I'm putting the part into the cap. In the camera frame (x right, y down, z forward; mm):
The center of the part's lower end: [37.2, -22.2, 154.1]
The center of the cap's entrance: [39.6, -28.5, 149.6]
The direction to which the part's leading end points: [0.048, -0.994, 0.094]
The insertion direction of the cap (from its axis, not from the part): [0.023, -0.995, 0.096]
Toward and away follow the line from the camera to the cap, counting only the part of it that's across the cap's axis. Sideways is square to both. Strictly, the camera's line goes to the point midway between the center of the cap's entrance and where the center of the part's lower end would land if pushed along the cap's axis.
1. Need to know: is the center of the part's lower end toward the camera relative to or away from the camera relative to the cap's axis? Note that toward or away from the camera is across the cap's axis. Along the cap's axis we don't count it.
away
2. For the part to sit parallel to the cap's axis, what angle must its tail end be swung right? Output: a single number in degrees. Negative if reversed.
1
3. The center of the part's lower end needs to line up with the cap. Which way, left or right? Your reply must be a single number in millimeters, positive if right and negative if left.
3
